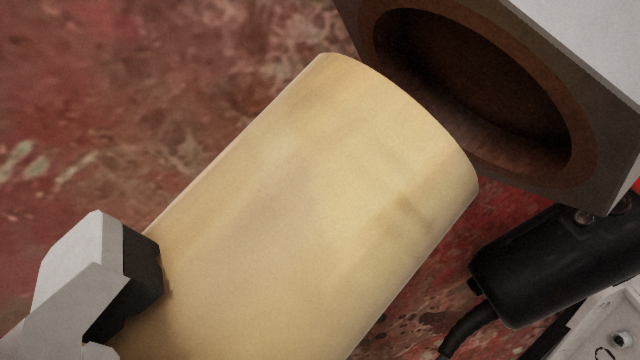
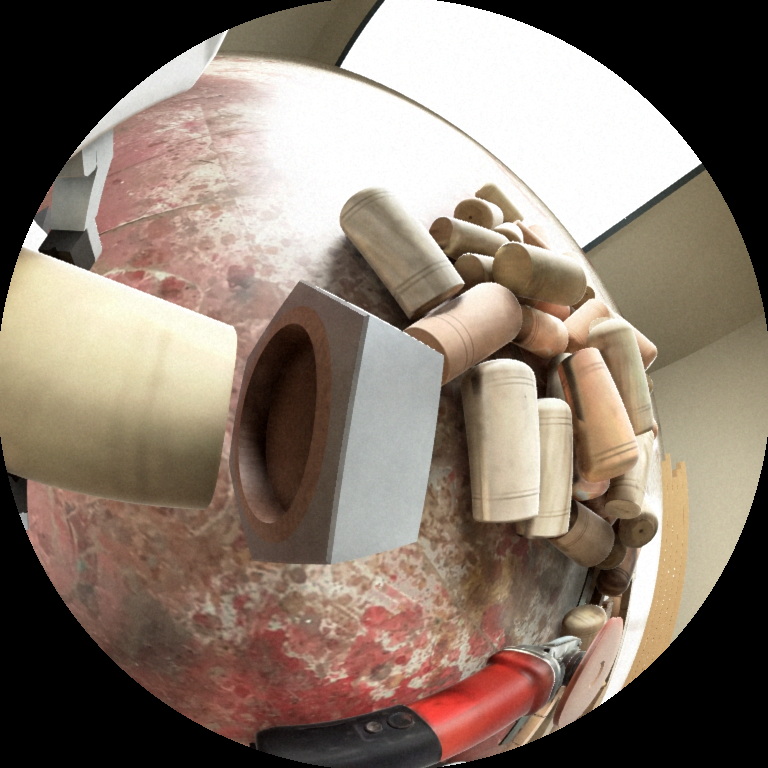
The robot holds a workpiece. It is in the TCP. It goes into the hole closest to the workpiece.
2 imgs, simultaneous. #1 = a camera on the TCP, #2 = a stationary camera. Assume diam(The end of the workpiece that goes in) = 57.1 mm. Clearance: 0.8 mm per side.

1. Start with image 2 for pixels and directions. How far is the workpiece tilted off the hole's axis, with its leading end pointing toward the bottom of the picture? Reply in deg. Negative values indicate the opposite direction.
0
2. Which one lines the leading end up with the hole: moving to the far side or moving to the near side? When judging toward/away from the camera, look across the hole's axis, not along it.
near side
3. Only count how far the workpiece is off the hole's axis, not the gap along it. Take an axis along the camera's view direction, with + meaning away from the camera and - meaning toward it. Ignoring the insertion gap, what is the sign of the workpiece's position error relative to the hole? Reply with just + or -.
+
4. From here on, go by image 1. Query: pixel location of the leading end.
[394, 127]
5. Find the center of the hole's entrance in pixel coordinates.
[460, 99]
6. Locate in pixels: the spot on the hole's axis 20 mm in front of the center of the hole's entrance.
[409, 157]
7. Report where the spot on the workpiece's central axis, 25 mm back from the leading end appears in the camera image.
[333, 195]
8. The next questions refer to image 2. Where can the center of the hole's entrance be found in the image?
[265, 420]
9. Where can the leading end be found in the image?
[211, 416]
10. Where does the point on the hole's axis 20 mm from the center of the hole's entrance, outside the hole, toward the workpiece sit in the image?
[199, 406]
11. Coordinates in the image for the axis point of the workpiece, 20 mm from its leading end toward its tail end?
[151, 402]
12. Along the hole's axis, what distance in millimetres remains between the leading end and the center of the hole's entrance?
14.5 mm
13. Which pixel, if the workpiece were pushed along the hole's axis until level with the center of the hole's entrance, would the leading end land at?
[253, 424]
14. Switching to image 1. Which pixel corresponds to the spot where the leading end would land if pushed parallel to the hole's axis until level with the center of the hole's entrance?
[428, 88]
